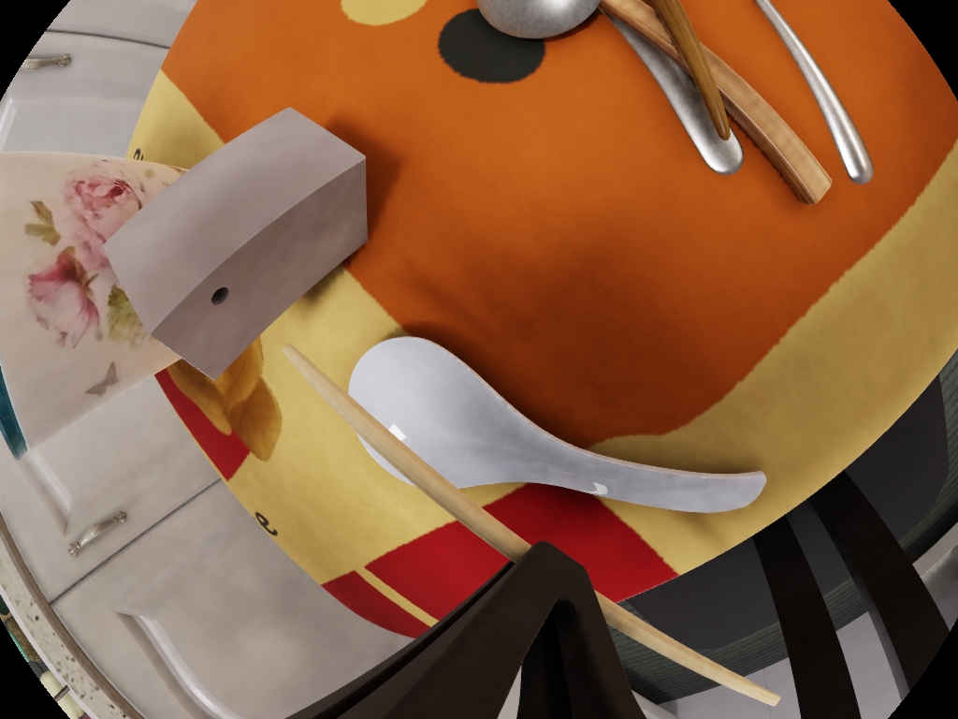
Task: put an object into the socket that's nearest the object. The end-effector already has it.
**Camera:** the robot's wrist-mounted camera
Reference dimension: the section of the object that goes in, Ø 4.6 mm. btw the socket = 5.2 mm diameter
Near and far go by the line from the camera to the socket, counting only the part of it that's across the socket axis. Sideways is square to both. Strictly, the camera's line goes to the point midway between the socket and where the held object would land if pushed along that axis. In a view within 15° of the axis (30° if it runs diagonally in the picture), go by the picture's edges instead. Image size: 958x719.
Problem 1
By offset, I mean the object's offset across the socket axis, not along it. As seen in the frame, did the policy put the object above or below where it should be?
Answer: Above
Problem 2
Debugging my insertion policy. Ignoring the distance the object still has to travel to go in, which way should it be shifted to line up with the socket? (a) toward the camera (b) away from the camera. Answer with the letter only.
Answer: a
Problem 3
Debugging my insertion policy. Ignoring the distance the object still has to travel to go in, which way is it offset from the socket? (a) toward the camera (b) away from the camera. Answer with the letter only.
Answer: b
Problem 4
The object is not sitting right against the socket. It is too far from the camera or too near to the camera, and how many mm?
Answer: Too far from the camera, by 2.4 mm.
